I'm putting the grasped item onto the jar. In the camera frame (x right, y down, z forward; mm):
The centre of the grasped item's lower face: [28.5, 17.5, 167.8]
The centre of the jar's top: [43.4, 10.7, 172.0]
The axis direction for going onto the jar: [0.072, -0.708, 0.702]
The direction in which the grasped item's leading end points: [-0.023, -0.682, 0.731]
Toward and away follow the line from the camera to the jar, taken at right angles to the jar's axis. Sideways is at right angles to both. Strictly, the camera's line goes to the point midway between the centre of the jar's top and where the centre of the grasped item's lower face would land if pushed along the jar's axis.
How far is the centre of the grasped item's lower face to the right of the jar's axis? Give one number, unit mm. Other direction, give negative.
-14.4
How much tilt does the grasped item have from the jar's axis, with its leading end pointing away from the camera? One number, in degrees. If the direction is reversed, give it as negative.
1
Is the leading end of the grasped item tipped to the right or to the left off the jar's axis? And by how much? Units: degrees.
Left, 6°
